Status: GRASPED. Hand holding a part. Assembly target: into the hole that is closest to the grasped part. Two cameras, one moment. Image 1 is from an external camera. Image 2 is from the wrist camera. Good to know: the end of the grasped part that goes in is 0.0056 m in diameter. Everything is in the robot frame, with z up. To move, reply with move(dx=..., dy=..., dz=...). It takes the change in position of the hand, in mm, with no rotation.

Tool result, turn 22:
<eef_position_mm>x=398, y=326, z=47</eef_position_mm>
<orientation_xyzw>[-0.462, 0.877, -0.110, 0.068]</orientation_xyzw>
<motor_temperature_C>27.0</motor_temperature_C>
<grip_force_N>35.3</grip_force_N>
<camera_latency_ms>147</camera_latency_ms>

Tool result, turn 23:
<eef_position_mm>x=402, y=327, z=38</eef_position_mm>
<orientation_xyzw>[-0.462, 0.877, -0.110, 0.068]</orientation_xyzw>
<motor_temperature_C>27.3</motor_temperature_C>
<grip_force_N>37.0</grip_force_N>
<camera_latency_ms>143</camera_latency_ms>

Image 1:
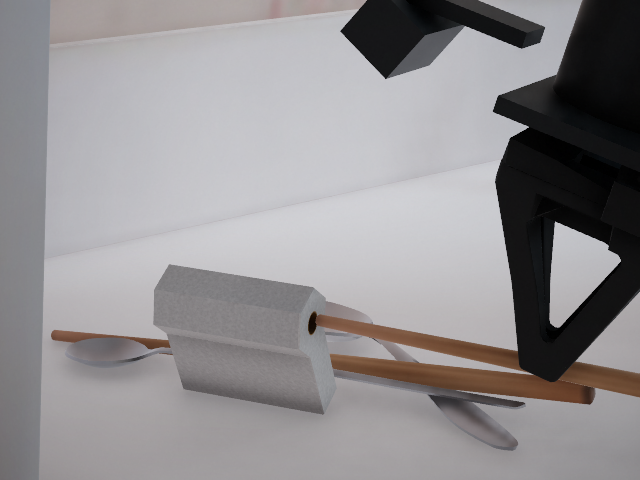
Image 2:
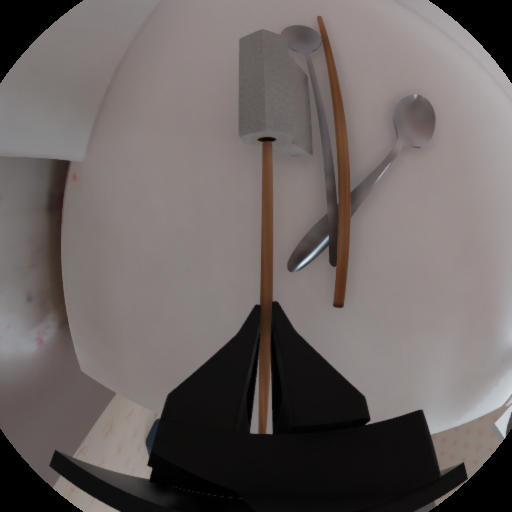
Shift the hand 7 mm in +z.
move(dx=0, dy=0, dz=7)
